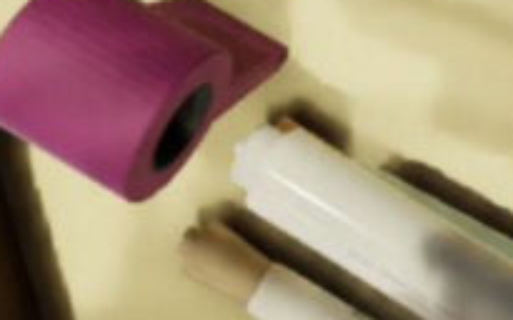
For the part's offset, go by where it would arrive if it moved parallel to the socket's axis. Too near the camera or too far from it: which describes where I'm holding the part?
Too near the camera.
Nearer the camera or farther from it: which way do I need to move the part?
Farther from it.
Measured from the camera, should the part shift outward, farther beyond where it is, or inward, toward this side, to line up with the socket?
Outward
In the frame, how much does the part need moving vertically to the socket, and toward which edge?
2.4 mm, toward the bottom edge
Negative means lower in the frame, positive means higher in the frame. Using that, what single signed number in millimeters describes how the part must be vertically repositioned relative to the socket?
-2.4 mm
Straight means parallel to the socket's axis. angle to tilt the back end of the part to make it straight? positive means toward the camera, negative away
-9°
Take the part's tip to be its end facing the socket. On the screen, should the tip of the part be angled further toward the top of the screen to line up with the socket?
No
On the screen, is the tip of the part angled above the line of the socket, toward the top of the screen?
Yes
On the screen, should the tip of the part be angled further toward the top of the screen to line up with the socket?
No
